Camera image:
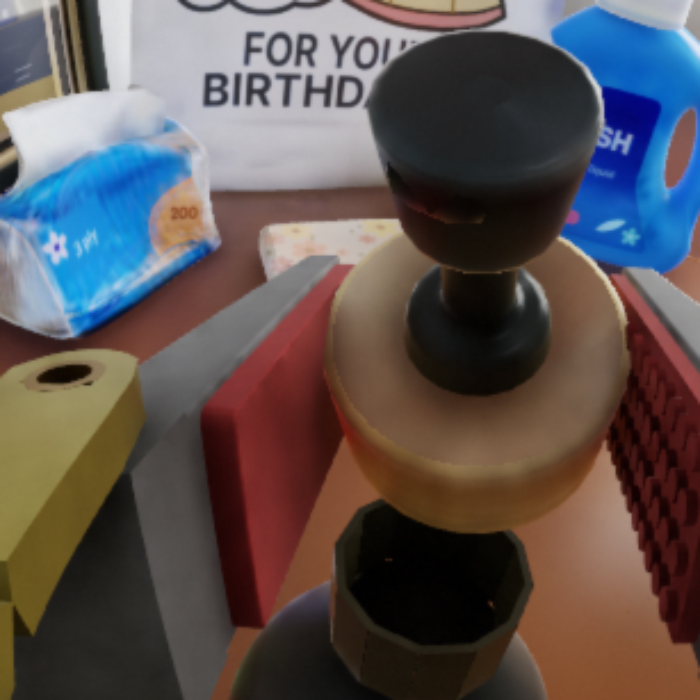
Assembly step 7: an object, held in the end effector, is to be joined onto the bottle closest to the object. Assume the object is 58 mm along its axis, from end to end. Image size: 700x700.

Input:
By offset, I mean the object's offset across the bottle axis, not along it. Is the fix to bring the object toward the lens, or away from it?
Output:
Toward the lens, 11.3 mm.
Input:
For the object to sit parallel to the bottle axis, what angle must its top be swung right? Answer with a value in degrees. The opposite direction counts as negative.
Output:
6
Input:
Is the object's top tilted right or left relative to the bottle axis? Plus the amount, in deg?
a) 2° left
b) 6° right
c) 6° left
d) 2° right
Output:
c
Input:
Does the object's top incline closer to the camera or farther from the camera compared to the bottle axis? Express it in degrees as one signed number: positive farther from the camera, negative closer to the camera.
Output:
-23
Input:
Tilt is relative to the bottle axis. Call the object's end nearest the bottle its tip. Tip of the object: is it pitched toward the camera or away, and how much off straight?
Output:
Away, 23°
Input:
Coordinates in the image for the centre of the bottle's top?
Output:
[434, 565]
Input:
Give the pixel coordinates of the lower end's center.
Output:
[475, 411]
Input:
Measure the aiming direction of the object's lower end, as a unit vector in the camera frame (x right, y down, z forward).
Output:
[-0.05, 0.44, 0.90]
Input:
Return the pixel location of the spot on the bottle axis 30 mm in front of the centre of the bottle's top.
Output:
[471, 431]
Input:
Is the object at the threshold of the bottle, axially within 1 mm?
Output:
no
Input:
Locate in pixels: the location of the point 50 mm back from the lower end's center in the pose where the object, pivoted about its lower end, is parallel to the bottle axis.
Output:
[570, 75]
